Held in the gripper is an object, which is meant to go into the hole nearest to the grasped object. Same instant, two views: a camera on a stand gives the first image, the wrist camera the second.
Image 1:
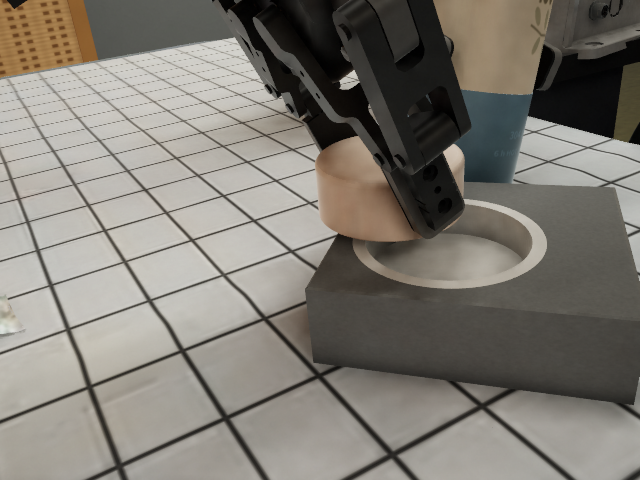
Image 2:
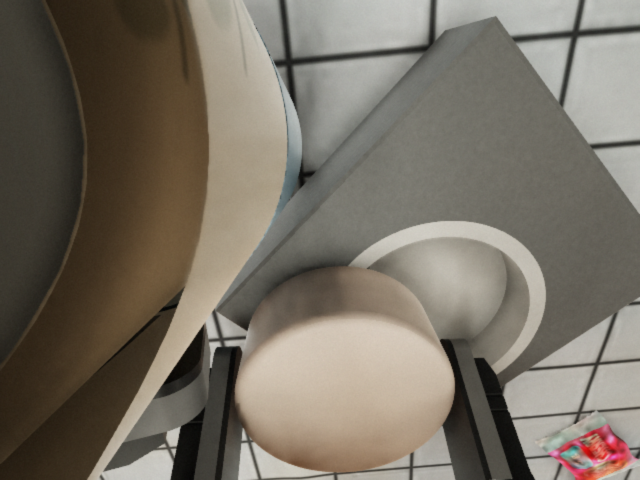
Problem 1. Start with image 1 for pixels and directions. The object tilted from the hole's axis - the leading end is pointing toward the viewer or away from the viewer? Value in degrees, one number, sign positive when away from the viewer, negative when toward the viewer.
0
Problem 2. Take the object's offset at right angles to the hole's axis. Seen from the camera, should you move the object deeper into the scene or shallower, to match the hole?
Shallower
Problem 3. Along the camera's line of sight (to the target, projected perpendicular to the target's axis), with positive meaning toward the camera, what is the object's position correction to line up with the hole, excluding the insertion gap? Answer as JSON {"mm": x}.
{"mm": 24.1}
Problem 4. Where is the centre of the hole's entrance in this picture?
(446, 237)
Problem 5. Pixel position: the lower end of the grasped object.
(389, 208)
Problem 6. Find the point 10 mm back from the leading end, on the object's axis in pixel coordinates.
(389, 188)
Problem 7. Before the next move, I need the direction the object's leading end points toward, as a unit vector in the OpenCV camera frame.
[0.08, 0.88, 0.46]
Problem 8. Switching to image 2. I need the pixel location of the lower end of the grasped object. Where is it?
(338, 344)
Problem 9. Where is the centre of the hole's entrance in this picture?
(432, 322)
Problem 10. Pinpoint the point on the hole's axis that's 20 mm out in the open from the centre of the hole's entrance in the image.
(454, 366)
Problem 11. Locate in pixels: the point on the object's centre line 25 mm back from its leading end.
(345, 405)
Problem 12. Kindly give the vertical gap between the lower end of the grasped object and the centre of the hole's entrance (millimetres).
2.1 mm
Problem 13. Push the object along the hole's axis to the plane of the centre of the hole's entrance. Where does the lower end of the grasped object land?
(338, 339)
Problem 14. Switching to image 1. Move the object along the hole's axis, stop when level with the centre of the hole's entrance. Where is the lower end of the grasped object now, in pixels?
(390, 213)
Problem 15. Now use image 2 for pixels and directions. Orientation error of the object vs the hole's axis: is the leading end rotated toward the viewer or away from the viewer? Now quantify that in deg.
Away, 1 degree
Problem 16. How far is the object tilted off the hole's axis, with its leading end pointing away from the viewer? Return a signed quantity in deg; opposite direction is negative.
1
